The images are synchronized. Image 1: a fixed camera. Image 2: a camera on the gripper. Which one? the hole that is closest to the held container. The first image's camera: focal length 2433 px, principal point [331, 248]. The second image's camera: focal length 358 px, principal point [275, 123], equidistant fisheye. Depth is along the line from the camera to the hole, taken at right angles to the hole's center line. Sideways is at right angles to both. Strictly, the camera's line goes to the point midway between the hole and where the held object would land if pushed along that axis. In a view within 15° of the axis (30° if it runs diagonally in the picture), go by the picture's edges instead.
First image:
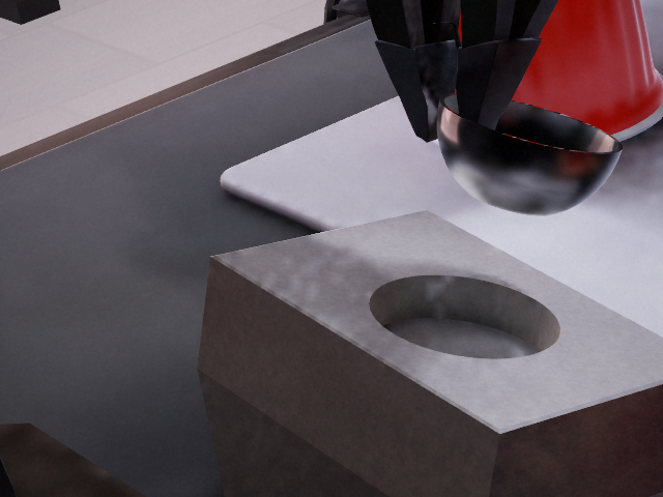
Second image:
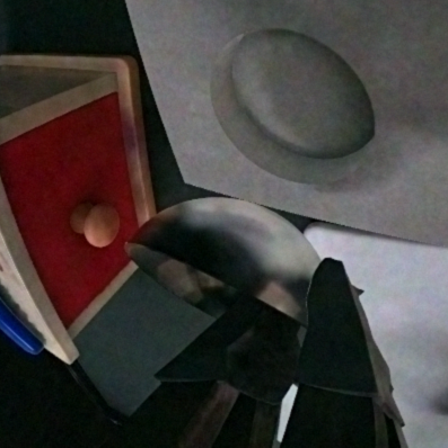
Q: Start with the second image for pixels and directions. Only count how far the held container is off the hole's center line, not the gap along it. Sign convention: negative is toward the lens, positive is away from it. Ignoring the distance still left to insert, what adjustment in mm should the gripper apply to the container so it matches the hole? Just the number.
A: -10.1

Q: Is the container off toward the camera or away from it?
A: away

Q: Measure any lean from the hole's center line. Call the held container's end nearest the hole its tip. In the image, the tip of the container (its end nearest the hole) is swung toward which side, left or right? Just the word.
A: left

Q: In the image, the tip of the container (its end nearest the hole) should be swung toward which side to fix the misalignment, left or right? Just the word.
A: right

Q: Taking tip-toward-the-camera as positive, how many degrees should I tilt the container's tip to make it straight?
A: -7.6 degrees

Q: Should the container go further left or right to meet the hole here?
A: left

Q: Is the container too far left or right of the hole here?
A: right

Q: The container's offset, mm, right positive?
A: 12.6 mm
